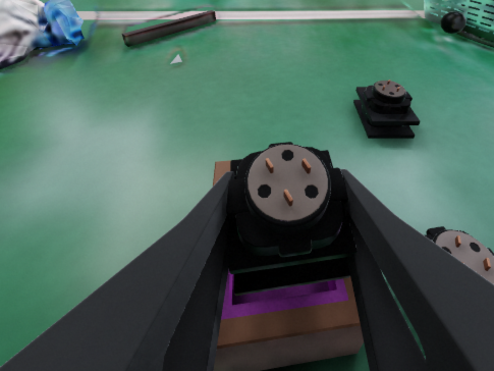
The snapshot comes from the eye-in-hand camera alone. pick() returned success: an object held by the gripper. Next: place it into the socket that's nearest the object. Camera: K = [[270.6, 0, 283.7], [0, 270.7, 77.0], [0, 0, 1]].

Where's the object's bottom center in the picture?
(285, 221)
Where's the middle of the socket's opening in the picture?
(277, 237)
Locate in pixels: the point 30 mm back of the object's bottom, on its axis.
(287, 186)
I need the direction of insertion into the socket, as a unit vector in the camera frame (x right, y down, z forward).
[-0.03, 0.85, 0.53]
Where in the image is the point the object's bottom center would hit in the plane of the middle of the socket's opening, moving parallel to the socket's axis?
(284, 248)
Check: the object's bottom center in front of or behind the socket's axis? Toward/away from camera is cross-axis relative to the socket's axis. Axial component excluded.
In front
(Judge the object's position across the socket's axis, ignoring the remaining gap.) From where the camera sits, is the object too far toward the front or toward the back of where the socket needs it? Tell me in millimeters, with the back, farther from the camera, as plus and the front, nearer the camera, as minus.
-4.8 mm
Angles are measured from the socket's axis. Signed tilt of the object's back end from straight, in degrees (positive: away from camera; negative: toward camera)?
-10°
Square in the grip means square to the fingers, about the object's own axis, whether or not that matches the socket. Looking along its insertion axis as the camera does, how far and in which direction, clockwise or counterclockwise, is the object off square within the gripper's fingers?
It's 6° counterclockwise off square in the fingers.
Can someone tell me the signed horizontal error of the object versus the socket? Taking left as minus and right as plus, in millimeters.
+3.1 mm
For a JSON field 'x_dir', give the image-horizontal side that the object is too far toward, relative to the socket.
right
